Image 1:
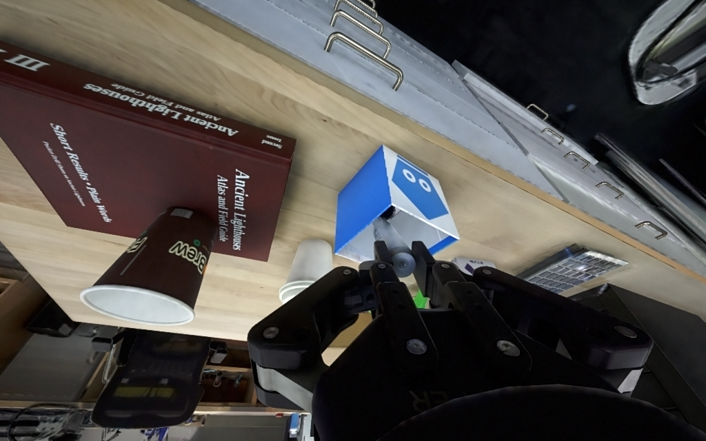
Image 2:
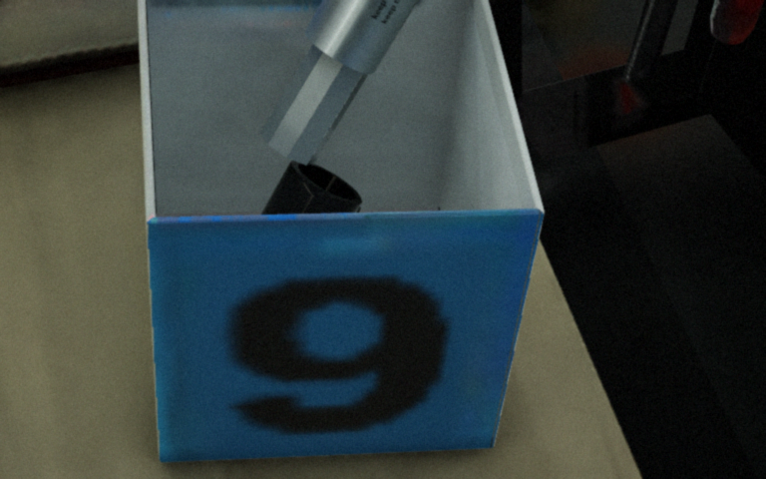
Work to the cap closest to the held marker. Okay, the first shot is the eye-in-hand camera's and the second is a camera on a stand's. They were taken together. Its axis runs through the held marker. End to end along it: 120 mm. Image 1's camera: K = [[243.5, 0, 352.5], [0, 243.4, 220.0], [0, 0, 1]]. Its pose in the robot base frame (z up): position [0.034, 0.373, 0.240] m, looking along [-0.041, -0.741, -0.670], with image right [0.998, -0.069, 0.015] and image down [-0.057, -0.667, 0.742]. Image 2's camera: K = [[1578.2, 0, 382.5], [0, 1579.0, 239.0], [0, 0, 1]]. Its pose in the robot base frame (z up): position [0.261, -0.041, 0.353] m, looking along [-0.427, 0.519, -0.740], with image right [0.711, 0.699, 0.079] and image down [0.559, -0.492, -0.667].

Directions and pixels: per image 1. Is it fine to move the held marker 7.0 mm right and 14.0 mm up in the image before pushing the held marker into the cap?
No. Swing the held marker's back end 2° left, pivoting on its leading end. Then make that move, and slide it straight in.
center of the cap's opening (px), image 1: (385, 210)
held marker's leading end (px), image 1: (379, 223)
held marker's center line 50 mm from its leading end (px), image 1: (386, 234)
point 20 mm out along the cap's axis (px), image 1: (387, 212)
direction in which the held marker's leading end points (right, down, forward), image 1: [-0.02, -0.20, 0.98]
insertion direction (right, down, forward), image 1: [0.02, -0.17, 0.98]
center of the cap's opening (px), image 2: (326, 181)
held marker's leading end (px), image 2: (287, 147)
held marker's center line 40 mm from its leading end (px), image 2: (364, 18)
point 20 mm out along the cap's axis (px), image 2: (363, 118)
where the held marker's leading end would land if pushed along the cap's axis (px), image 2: (279, 162)
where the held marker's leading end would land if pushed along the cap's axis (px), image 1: (379, 222)
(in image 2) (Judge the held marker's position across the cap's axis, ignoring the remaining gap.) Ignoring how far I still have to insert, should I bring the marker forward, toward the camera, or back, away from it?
I should bring it back.
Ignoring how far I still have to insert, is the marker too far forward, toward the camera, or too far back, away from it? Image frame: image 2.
It's too far forward.
